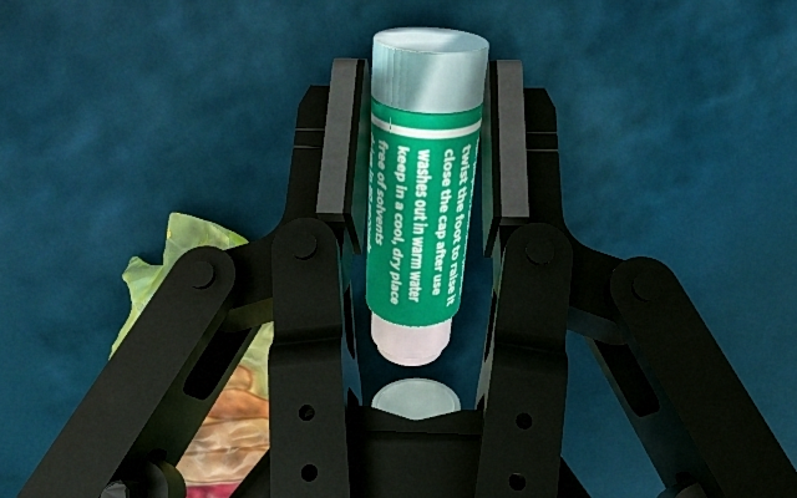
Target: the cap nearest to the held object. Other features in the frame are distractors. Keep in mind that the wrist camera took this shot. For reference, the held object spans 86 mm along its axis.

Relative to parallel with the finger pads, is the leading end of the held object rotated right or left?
Left

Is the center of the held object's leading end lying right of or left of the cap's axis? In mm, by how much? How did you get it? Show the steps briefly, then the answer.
Leading end at (409, 344), cap at (415, 403)
Gap along the axis ≈ 19.2 mm
Pushed straight in, it lands at (410, 399)
Its miss has a component of 4.8 px left
Scale that way ≈ 3.34 px/mm
Offset = 4.8 / 3.34 = 1.4 mm
Answer: Left, 1.4 mm

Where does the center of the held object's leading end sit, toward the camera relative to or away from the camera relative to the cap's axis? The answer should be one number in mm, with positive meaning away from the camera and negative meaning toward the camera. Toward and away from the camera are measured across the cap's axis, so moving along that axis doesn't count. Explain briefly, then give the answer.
Leading end at (409, 344), cap at (415, 403)
Gap along the axis ≈ 19.2 mm
Pushed straight in, it lands at (410, 399)
Its miss has a component of 5.0 px away from the camera
Scale that way ≈ 2.1 px/mm
Offset = 5.0 / 2.1 = 2.4 mm
Answer: 2.4

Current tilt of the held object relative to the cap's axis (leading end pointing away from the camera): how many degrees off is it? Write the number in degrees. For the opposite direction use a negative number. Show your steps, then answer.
Leading end at (409, 344)
50 mm back along its center line: (420, 187)
If it were straight, that would be at (406, 179)
The difference has a component of 6.5 px toward the camera
At about 1.26 px/mm, that's 6.5 / 1.26 = 5.2 mm
Its tail end leans asin(5.2 / 50) = 6° that way, so its leading end points away from the camera
Answer: 6

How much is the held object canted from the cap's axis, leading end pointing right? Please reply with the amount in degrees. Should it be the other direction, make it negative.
-4

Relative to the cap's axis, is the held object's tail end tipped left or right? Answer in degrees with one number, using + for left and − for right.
-4
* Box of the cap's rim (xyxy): [377, 381, 453, 429]
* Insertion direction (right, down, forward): [0.03, 0.91, 0.41]
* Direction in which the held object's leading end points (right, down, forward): [-0.05, 0.86, 0.50]
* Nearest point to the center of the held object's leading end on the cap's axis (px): (414, 349)
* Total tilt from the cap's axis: 7°
